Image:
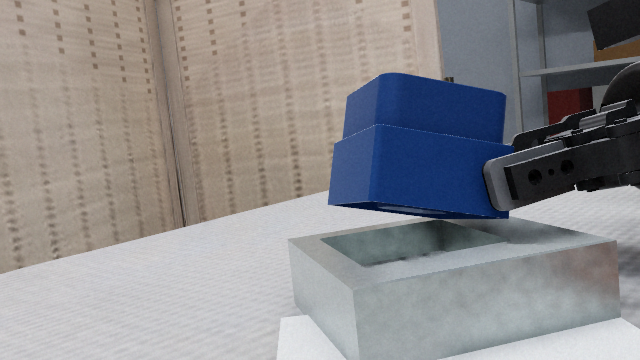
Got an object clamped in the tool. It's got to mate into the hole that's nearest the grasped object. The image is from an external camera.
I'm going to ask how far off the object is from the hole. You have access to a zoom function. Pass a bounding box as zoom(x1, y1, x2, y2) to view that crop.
zoom(290, 10, 640, 360)
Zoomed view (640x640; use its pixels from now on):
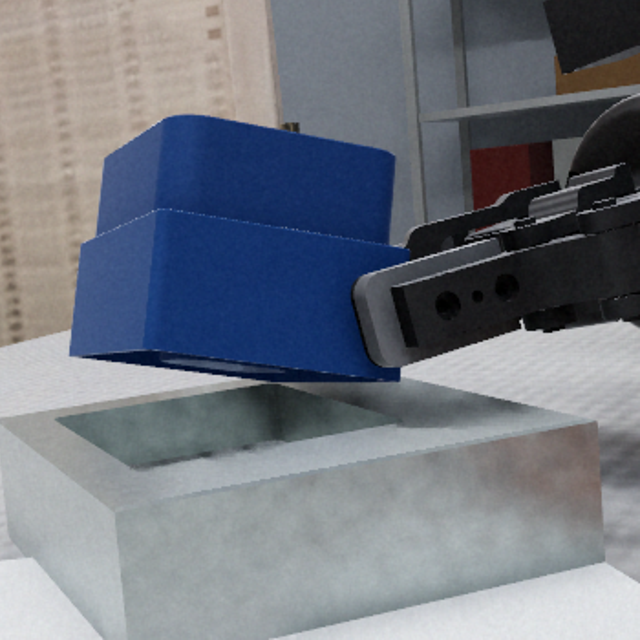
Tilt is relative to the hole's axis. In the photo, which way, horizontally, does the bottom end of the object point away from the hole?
Left
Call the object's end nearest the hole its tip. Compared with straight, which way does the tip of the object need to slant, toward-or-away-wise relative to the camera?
Away from the camera
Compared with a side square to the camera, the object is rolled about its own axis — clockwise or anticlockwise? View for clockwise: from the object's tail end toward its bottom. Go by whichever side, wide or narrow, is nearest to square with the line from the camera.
anticlockwise
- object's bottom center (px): [221, 368]
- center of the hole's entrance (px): [214, 419]
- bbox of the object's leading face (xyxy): [66, 348, 404, 382]
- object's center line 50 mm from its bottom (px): [239, 174]
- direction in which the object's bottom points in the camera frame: [-0.11, 0.99, -0.10]
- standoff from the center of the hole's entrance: 13.7 mm
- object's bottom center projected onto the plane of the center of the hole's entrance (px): [226, 421]
